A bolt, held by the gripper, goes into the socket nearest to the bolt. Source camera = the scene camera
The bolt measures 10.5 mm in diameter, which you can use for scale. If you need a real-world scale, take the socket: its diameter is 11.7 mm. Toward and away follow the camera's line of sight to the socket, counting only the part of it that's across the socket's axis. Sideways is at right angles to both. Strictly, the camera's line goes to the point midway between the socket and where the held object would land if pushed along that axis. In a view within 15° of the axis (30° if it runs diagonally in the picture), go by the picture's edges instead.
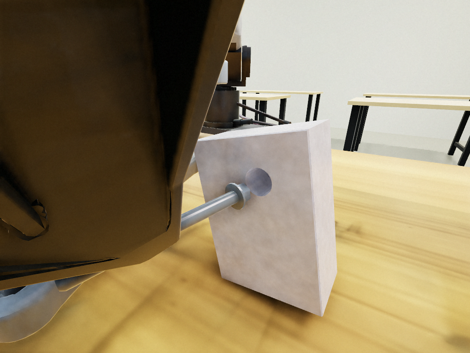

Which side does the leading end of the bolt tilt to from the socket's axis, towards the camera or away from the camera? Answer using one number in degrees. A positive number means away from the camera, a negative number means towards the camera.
-11
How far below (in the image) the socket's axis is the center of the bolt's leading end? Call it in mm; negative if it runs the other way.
+0.1
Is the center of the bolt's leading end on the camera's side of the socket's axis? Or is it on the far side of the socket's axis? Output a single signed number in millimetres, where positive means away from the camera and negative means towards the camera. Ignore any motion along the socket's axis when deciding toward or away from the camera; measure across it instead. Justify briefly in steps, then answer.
Leading end at (245, 191), socket at (258, 182)
Gap along the axis ≈ 3.2 mm
Pushed straight in, it lands at (249, 188)
Its miss has a component of 10.6 px away from the camera
Scale that way ≈ 2.01 px/mm
Offset = 10.6 / 2.01 = 5.3 mm
Answer: +5.3
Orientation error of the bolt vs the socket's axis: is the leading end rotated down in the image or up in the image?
down
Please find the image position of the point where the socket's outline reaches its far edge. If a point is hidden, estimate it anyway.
(248, 188)
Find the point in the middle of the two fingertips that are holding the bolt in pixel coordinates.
(127, 256)
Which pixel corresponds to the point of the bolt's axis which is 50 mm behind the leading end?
(105, 259)
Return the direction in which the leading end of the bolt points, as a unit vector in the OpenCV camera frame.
[0.73, -0.30, 0.62]
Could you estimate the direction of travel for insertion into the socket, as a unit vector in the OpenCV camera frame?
[0.57, -0.31, 0.76]
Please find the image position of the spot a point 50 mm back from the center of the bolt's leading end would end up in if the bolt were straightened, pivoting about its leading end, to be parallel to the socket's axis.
(122, 275)
